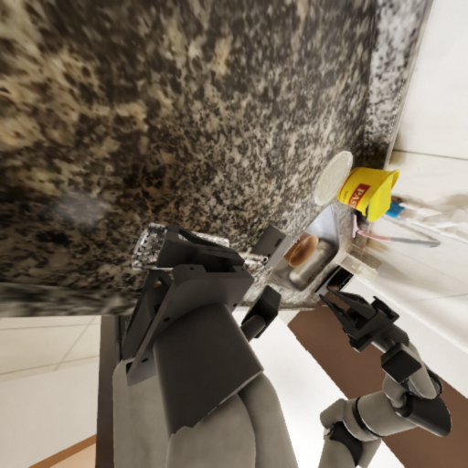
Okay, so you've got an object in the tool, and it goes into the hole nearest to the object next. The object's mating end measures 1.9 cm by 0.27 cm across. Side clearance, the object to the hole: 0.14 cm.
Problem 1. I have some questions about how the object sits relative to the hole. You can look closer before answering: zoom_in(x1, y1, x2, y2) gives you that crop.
zoom_in(220, 220, 320, 320)
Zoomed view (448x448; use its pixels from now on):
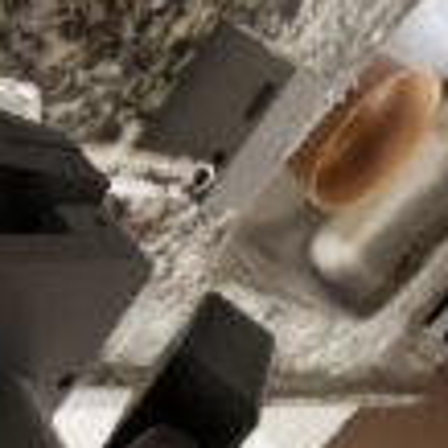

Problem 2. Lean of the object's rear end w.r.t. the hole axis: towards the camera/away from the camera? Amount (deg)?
away, 2°

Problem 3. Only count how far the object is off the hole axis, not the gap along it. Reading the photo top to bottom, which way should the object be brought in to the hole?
Toward the top

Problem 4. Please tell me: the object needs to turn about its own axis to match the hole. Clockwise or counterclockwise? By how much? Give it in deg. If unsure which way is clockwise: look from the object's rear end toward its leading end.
Can't tell exactly from this view: somewhere between 17° clockwise and 11° counterclockwise. I'd look again from closer, or from another side.

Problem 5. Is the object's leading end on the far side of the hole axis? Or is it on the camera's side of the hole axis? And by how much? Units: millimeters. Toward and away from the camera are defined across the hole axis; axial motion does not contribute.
Can't tell exactly from this view: somewhere between 10.0 mm to the camera's side and 0.0 mm. A closer look or another angle would help.

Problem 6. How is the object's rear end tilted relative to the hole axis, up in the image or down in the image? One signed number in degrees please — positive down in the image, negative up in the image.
1

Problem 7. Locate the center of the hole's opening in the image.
(210, 169)

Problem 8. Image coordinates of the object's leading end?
(211, 179)

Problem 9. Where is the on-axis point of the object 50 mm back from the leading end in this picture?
(145, 172)

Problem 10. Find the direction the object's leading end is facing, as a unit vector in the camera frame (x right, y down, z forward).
[0.71, 0.18, 0.68]

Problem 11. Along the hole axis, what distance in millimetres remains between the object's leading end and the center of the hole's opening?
Unclear from this far: about 0 to 16 mm. A closer look would settle it.

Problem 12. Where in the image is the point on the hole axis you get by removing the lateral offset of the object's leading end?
(208, 169)

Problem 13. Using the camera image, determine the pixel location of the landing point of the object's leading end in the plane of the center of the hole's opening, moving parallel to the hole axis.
(213, 179)

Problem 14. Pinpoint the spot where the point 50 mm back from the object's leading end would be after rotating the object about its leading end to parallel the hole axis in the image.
(149, 170)
